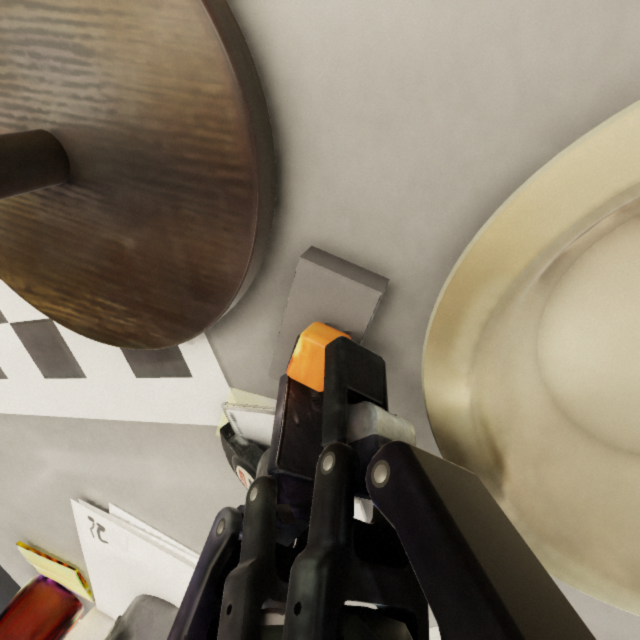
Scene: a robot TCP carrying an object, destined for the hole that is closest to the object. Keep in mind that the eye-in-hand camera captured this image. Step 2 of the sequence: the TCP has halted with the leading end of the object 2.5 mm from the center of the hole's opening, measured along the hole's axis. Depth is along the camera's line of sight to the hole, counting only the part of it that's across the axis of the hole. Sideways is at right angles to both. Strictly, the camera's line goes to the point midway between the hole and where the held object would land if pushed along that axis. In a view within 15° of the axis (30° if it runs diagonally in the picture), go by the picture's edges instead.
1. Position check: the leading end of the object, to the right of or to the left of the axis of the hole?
Right
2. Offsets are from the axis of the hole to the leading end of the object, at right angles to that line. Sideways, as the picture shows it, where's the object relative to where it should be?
Too far right
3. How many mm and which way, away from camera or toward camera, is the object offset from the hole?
11.2 mm toward the camera.
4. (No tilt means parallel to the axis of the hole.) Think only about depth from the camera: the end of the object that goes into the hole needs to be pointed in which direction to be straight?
Toward the camera
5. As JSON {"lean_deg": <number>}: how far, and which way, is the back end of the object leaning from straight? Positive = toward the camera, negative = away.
{"lean_deg": 4}
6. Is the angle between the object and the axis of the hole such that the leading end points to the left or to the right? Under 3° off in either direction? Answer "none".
Right
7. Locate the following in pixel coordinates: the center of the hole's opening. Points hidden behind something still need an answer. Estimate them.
[312, 361]
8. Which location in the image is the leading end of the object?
[325, 348]
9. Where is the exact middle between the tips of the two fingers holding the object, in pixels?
[332, 368]
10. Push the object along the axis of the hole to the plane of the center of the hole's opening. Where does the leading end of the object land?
[328, 345]
